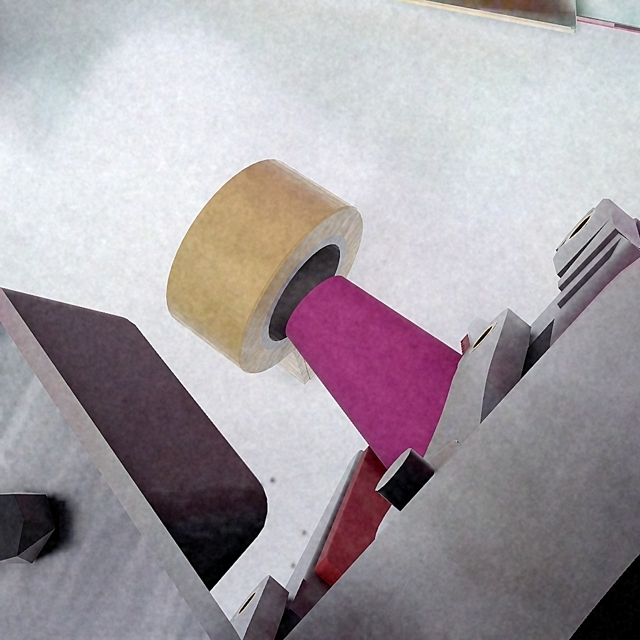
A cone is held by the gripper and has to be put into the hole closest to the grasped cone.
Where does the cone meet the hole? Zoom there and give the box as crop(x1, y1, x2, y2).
crop(180, 190, 490, 500)
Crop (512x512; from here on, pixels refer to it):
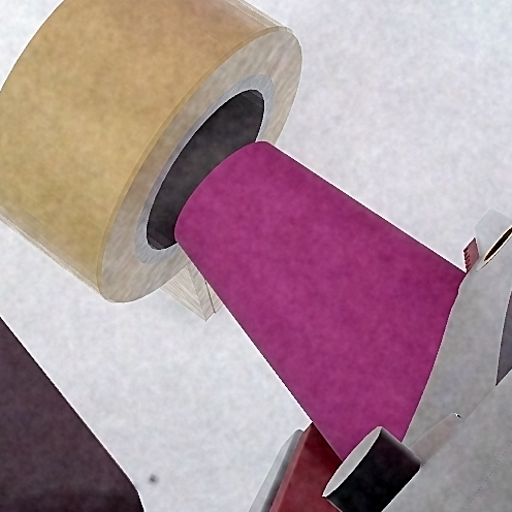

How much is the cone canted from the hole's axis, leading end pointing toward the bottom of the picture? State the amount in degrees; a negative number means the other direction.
-8

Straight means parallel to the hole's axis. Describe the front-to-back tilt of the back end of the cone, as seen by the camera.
Leaning toward the camera

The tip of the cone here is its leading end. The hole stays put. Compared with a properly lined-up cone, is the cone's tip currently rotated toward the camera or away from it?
The tip is rotated 4° away from the camera.

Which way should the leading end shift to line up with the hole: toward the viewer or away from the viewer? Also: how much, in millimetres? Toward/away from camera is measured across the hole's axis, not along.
Away, 1.8 mm

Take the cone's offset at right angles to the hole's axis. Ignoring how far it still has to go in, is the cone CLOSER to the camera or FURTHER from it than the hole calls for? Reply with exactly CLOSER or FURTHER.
CLOSER

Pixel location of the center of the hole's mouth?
[207, 171]

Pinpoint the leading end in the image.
[224, 193]

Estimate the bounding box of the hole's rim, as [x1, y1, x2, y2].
[146, 89, 264, 249]

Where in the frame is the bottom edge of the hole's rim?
[153, 249]

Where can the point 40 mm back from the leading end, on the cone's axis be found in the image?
[411, 366]

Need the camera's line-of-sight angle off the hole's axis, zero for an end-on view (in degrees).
71 degrees

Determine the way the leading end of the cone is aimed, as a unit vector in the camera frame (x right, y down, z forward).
[-0.69, -0.64, 0.34]

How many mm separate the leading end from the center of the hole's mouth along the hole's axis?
5.1 mm

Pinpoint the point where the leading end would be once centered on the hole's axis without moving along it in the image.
[232, 188]

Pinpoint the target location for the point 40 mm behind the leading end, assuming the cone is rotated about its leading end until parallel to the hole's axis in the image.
[435, 339]

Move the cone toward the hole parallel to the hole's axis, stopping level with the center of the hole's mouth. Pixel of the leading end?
[199, 176]
